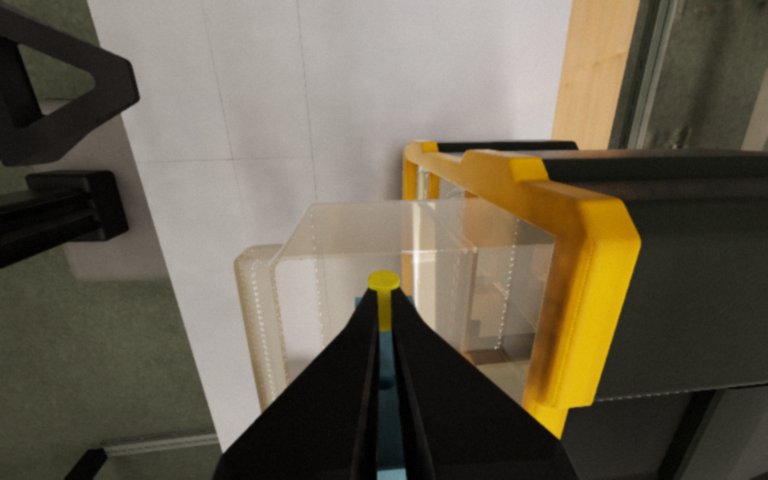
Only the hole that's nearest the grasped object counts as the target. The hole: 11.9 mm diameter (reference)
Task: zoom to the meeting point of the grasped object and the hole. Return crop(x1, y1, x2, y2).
crop(300, 220, 490, 410)
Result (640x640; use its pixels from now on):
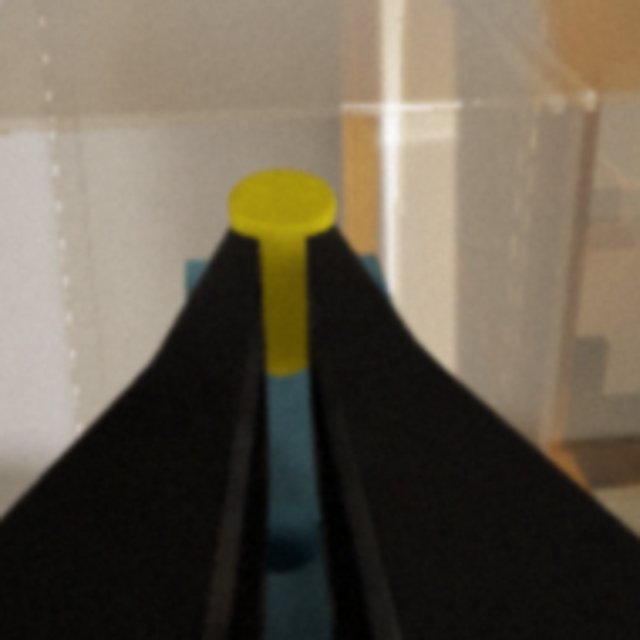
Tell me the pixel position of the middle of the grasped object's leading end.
(280, 364)
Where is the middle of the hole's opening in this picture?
(277, 536)
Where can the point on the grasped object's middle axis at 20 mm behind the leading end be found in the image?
(281, 227)
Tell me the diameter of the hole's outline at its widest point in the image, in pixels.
93 px
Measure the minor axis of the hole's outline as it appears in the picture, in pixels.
72 px
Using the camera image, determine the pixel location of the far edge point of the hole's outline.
(277, 501)
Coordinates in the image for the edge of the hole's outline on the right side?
(324, 537)
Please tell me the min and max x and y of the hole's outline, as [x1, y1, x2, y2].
[230, 501, 323, 574]
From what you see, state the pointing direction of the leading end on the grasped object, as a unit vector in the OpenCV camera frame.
[-0.01, 0.88, 0.47]
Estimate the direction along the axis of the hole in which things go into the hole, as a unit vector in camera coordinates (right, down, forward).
[-0.02, 0.94, 0.34]
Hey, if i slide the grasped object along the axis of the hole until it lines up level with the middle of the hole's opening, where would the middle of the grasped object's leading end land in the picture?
(276, 533)
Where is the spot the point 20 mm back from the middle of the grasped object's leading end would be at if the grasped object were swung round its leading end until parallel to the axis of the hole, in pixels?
(284, 214)
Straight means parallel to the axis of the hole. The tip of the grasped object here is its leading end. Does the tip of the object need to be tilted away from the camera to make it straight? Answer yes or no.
no
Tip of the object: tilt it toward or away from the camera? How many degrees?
Toward, 8°
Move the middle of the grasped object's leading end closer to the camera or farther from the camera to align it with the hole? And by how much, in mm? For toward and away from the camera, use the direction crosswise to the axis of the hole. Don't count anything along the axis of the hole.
0 mm
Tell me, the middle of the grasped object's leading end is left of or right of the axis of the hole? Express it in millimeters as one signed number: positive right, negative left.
0
